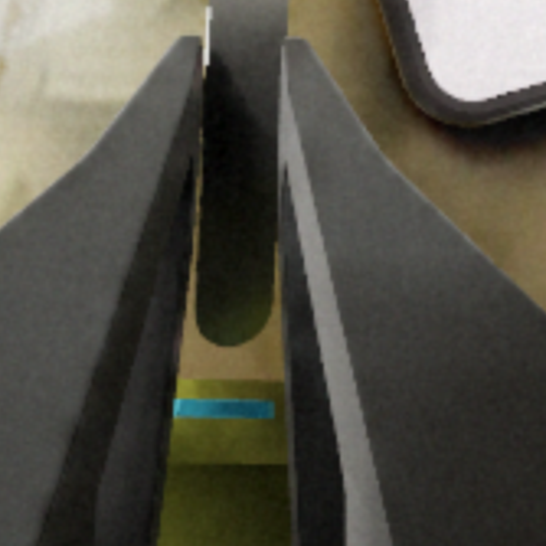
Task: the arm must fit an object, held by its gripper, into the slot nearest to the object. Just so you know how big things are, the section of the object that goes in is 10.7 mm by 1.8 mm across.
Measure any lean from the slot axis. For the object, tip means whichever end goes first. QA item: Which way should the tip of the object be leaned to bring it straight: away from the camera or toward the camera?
The tip should be leaned 4° away from the camera.
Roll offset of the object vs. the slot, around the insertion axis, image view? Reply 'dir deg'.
ccw 14
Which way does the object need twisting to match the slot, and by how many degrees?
Clockwise, 14°
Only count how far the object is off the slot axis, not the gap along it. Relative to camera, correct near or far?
Near
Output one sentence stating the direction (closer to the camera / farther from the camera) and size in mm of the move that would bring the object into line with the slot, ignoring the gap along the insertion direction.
Move it 5.3 mm closer to the camera.
